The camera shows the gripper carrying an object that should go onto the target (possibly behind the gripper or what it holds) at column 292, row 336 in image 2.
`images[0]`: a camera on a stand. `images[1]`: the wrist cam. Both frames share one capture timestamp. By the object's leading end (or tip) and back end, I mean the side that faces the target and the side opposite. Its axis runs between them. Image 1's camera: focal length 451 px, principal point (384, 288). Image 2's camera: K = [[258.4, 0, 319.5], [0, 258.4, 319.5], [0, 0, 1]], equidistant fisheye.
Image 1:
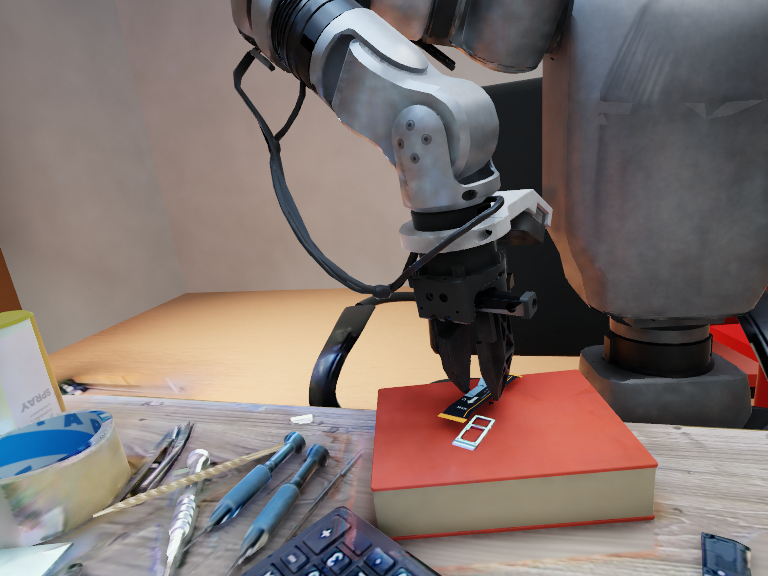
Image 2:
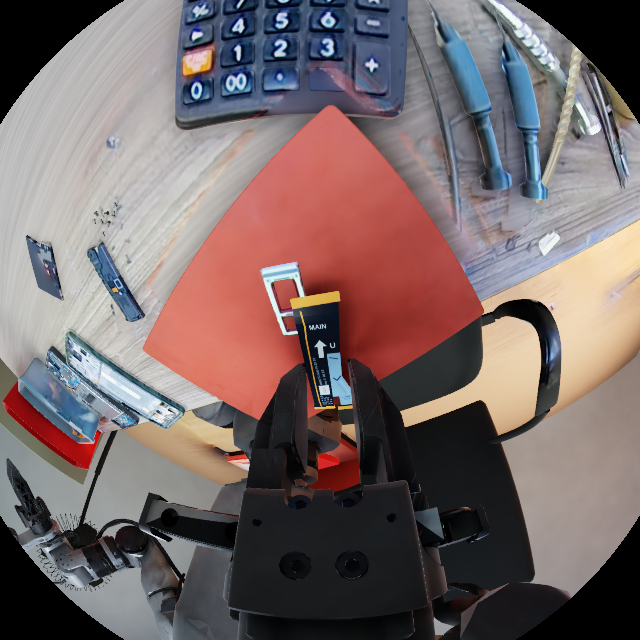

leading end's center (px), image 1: (484, 394)
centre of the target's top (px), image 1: (491, 418)
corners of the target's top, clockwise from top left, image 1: (376, 387), (578, 368), (663, 464), (369, 489)
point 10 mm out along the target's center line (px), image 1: (491, 405)
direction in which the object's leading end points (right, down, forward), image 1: [0.06, 0.98, 0.20]
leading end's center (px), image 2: (324, 368)
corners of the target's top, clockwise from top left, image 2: (330, 100), (488, 312), (281, 431), (140, 350)
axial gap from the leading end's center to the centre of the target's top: 7 mm
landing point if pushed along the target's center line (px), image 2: (324, 358)
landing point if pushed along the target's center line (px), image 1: (485, 402)
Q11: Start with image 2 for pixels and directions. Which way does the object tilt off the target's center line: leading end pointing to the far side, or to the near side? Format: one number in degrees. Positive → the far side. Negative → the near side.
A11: -5
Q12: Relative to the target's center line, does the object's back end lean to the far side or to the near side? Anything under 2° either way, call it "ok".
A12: far side
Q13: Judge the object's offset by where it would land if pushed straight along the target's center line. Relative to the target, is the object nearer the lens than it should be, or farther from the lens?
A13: Farther
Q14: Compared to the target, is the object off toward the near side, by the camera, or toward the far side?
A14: Toward the far side, 14 mm.
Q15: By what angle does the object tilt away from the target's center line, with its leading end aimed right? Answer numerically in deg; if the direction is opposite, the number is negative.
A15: -1
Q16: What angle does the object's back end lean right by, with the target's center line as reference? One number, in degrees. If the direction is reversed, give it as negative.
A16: 1
